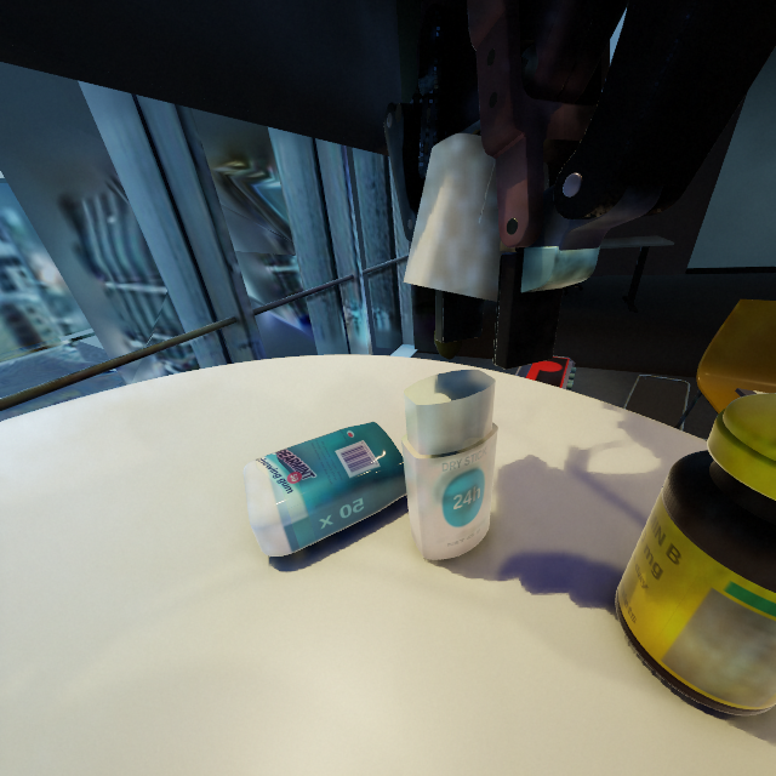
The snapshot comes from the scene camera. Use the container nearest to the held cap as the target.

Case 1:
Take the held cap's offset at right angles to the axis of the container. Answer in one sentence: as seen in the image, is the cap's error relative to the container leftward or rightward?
Its error is rightward.
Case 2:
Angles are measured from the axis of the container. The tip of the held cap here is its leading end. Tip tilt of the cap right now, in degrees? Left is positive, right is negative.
+15°
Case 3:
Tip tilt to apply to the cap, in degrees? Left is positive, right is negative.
-15°
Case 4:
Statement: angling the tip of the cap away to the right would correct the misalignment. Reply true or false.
true
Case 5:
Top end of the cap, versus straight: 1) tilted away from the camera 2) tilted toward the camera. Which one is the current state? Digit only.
1
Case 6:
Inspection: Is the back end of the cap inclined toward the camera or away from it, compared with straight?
The back end is inclined 12° away from the camera.
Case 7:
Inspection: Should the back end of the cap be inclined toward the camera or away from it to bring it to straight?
The back end should be inclined 12° toward the camera.
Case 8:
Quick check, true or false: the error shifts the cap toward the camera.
False
